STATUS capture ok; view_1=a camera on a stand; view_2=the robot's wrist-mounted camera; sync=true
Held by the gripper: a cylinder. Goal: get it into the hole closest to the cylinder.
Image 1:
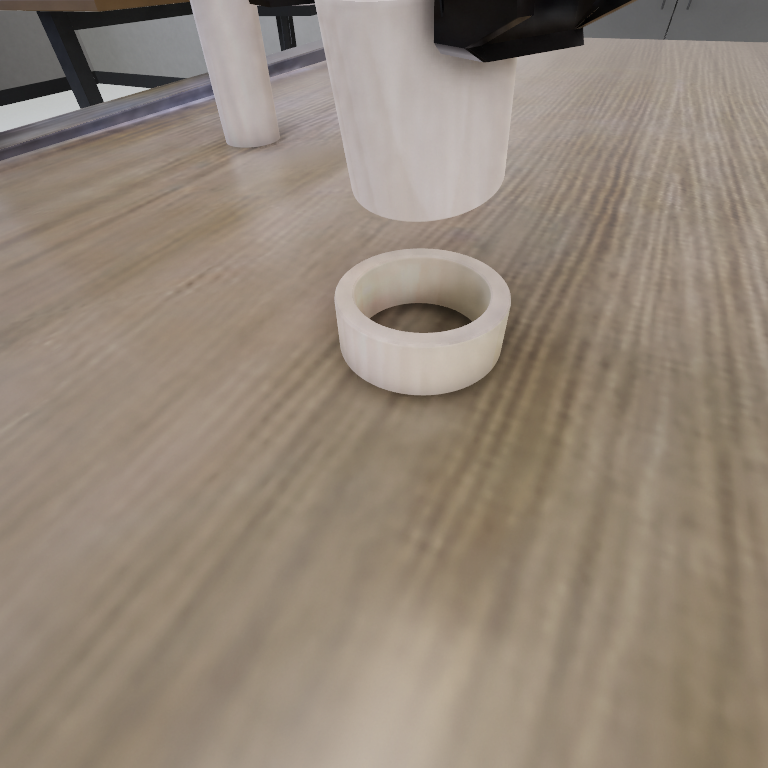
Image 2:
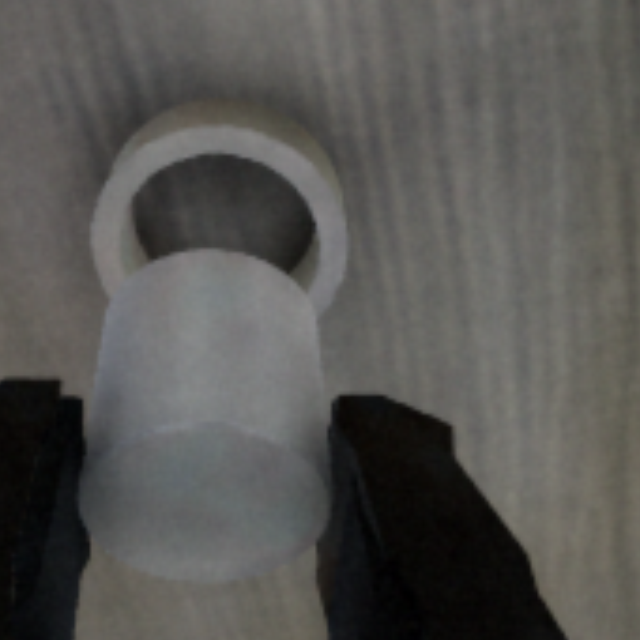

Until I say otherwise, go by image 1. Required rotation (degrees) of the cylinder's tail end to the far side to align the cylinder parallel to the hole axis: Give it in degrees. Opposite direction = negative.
11
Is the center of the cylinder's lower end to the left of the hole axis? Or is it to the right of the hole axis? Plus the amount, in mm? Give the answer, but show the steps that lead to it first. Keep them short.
Leading end at [426, 176], hole at [421, 289]
Gap along the axis ≈ 25.3 mm
Pushed straight in, it lands at [421, 290]
Its miss has a component of 0.1 px right
Scale that way ≈ 4.3 px/mm
Offset = 0.1 / 4.3 = 0.0 mm
Answer: 0.0 mm
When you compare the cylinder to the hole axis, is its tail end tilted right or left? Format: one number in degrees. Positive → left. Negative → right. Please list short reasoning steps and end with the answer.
Leading end at [426, 176]
20 mm back along its center line: [420, 50]
If it were straight, that would be at [431, 43]
The difference has a component of 10.7 px left
At about 6.46 px/mm, that's 10.7 / 6.46 = 1.7 mm
Its tail end leans asin(1.7 / 20) = 5° that way, so its leading end points right
Answer: 5
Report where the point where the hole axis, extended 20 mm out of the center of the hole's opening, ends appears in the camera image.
[425, 203]
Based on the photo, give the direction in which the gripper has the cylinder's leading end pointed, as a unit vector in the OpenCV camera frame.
[0.12, 0.57, 0.82]
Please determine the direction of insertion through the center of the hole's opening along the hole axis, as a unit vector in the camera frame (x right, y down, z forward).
[0.03, 0.71, 0.71]
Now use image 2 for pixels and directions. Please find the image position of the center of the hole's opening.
[219, 251]
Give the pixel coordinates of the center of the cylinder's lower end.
[211, 334]
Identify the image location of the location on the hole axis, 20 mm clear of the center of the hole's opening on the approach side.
[210, 311]
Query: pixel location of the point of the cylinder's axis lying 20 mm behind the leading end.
[208, 444]
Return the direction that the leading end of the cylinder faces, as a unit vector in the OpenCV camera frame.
[-0.02, -0.67, 0.74]
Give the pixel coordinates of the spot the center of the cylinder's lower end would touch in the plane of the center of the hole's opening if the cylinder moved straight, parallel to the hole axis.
[221, 254]
